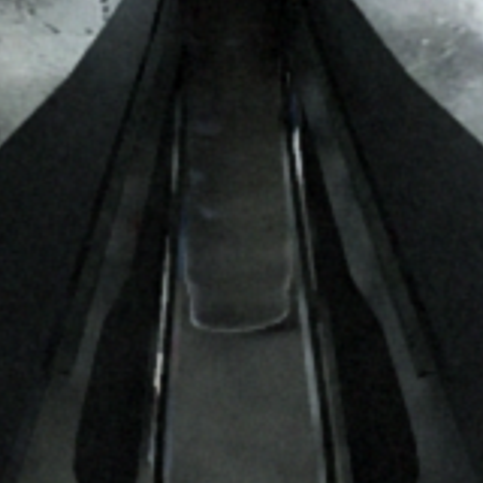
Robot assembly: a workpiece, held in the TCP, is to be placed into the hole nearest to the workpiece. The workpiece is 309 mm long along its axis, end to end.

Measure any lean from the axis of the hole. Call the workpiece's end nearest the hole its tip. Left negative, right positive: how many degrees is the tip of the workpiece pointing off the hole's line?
1.6°
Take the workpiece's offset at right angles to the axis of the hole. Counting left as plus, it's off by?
8 mm
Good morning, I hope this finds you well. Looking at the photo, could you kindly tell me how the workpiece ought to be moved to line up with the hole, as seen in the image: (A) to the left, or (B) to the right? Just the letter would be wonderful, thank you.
B
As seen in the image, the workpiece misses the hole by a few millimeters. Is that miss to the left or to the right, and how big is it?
To the left, 8 mm
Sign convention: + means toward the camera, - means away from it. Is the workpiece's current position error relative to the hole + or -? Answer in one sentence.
The error is +.
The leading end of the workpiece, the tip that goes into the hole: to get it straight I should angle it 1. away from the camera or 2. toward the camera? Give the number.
1
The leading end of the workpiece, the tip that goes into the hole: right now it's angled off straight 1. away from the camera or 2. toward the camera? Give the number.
2
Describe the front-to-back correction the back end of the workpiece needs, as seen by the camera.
Leaning toward the camera
